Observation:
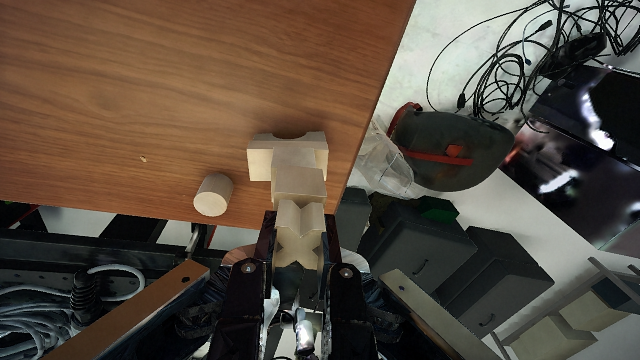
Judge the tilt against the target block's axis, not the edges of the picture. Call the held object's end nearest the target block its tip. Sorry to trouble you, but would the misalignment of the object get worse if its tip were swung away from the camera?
Yes
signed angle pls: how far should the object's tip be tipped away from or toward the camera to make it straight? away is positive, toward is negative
-10°
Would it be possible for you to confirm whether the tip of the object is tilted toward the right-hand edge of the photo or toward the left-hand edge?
It is tilted toward the right-hand edge.
